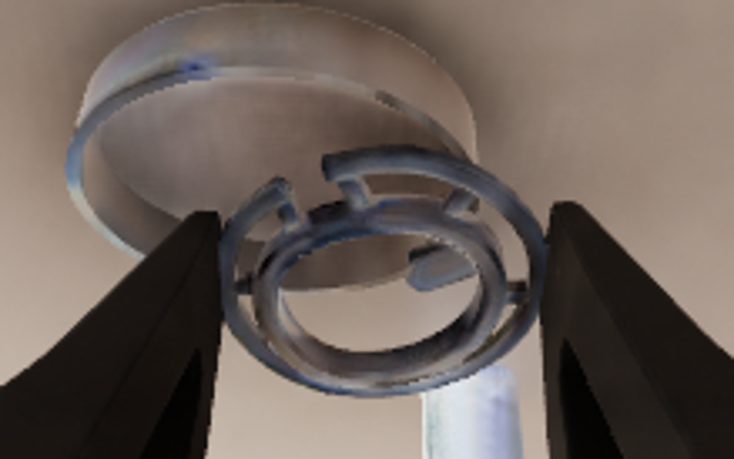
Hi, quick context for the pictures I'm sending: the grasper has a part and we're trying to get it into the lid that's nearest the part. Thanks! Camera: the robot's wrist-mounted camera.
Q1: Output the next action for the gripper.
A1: Tilt the part's rear end 15° farther from the camera, pivoting on its leading end. Move the part 12.2 mm left and 3.4 mm closer to the camera. Then push it straight in.
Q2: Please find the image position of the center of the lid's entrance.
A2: (276, 198)
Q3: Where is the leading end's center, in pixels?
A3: (376, 273)
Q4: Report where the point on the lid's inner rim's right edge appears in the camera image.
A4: (466, 210)
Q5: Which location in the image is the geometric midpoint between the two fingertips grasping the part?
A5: (383, 246)
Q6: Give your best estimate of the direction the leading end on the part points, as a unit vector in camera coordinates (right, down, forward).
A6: [-0.01, -0.58, 0.82]
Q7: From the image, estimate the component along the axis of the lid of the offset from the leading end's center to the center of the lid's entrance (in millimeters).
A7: 7.2
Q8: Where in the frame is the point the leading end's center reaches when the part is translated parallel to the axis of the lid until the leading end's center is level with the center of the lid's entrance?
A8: (378, 220)
